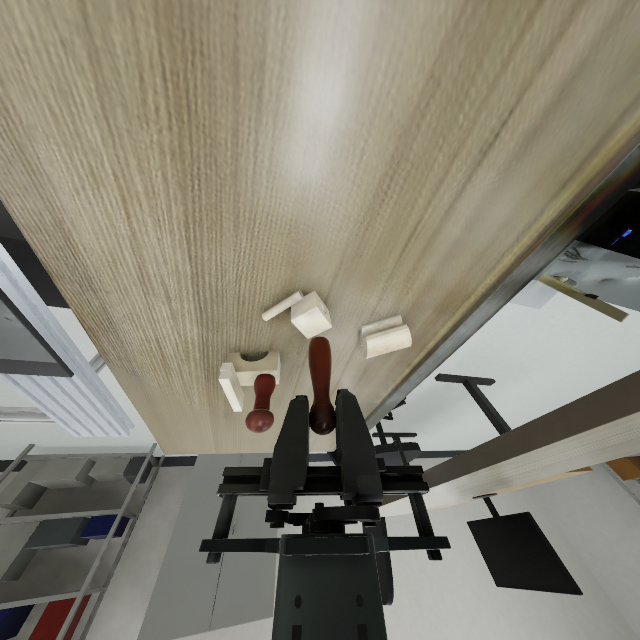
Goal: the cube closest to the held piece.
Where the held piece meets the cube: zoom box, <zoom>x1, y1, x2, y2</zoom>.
<zoom>250, 290, 390, 430</zoom>
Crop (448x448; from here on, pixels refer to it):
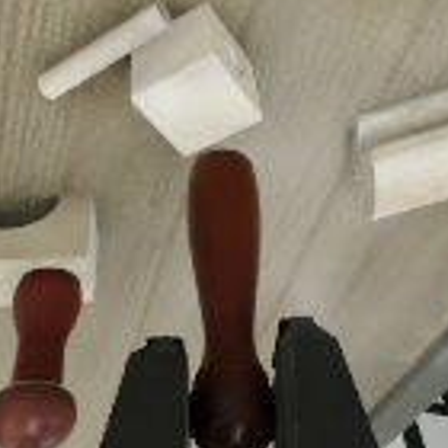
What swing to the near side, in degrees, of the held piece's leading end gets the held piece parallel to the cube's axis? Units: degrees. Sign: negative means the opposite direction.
-1
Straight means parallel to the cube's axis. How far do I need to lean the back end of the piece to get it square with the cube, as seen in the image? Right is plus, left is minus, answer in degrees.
3°
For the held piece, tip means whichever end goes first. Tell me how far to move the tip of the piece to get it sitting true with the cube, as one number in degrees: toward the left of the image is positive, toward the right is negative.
3°
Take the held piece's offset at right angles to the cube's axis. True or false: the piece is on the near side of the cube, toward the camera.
False
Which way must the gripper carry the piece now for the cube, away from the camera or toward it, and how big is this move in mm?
Toward the camera, 2.5 mm.
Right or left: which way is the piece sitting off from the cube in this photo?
right
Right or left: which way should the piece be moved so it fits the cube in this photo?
left
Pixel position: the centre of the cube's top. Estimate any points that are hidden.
[198, 110]
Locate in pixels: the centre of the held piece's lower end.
[221, 169]
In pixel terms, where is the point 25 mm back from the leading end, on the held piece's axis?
[225, 247]
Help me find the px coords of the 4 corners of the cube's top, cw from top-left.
[128, 100], [214, 54], [264, 121], [184, 159]
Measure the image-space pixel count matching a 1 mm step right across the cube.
3.4
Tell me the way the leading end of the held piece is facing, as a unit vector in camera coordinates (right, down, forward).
[-0.03, -0.66, 0.75]
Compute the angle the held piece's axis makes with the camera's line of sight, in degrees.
48
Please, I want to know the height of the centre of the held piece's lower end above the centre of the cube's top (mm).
21.9
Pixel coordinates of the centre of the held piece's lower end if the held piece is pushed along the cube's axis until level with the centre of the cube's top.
[215, 115]
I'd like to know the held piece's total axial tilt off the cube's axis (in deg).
4
